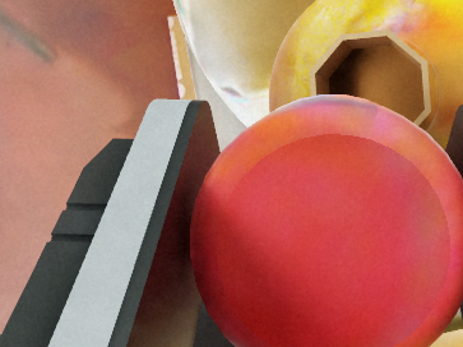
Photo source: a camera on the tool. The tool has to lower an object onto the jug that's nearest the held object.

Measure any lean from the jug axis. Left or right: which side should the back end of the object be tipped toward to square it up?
Left

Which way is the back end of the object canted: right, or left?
It's canted right.

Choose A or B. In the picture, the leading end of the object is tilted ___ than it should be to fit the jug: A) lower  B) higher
B

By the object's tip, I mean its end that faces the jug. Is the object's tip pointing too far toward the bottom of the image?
No

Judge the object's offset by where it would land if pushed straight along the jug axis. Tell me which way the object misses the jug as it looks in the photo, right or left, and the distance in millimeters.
Left, 1.5 millimeters

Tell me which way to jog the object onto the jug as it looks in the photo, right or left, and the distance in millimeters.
Right, 1.5 millimeters

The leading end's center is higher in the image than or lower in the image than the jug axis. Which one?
lower

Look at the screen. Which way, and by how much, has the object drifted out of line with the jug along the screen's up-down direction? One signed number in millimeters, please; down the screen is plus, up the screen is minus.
+19.8 mm
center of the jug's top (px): (368, 91)
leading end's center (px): (332, 202)
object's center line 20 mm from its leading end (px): (334, 244)
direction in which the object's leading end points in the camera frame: [-0.03, -0.06, 1.00]
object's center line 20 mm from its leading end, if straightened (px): (299, 232)
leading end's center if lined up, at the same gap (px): (341, 82)
